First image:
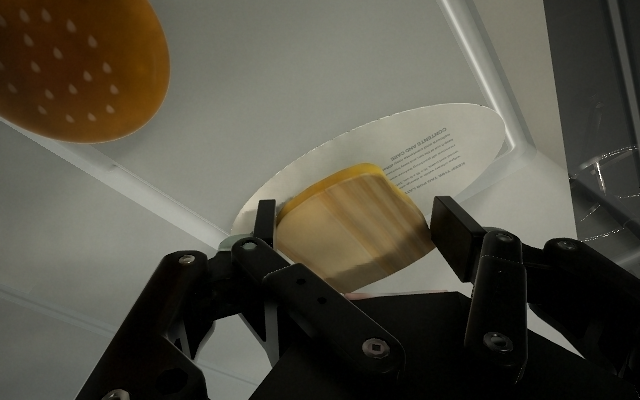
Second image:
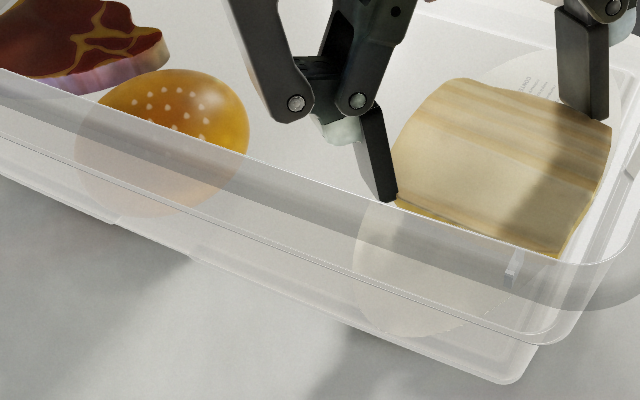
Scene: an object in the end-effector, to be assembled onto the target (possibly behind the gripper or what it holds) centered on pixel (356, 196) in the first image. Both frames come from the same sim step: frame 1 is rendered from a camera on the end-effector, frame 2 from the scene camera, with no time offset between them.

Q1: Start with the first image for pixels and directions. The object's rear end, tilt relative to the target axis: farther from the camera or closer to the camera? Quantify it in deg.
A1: 0°

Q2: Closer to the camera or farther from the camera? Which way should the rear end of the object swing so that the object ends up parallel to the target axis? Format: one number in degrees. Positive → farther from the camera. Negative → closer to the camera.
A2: 0

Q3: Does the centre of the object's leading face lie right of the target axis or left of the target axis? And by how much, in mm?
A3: left, 5.5 mm

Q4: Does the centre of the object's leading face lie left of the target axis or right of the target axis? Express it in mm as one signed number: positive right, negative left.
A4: -5.5

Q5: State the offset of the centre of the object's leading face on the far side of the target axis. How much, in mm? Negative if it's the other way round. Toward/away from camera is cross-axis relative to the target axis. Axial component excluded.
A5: 6.0

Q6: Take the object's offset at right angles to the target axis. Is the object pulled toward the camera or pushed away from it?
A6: pushed

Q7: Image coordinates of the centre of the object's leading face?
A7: [352, 229]

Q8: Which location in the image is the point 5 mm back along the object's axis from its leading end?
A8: [353, 236]

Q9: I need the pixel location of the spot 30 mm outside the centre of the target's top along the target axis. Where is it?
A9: [367, 242]

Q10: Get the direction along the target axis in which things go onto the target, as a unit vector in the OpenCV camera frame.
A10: [-0.08, -0.66, 0.75]

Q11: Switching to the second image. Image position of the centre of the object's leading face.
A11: [494, 169]

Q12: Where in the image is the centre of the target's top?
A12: [492, 176]

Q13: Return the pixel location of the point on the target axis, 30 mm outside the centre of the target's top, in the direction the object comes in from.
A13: [496, 122]

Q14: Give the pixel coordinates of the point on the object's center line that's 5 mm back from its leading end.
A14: [494, 160]

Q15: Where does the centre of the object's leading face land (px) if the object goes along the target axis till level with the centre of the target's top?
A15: [492, 194]

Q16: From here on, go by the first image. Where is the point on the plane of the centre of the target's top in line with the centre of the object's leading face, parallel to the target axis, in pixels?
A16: [347, 207]

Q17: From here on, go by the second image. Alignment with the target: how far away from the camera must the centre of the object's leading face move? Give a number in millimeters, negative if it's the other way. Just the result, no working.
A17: 8.2

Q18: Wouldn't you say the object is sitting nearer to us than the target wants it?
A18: Yes
